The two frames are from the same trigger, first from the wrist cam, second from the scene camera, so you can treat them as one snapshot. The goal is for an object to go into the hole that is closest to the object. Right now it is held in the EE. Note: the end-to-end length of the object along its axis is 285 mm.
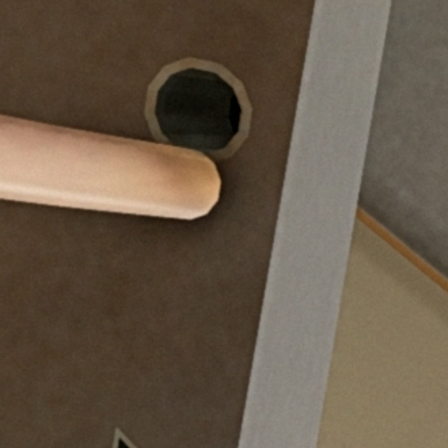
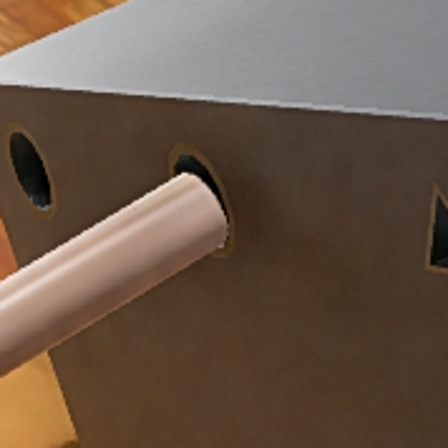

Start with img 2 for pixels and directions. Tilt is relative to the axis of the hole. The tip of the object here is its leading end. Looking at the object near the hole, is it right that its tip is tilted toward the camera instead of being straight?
Yes
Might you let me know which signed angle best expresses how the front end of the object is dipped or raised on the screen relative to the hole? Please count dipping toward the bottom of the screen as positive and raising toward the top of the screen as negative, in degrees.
-5°
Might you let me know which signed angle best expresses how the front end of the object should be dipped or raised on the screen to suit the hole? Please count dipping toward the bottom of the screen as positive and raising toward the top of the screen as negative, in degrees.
+5°
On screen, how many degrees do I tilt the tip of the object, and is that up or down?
5°, down
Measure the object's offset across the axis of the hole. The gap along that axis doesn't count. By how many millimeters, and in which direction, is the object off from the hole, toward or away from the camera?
9.1 mm toward the camera
